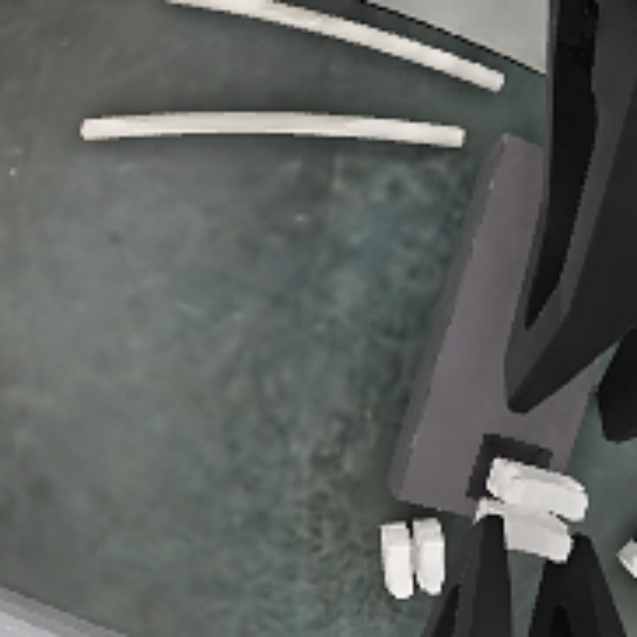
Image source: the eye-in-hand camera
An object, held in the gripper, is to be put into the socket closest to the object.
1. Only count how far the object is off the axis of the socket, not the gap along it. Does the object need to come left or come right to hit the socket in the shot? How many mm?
Right, 7 mm
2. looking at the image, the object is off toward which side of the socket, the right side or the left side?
the left side
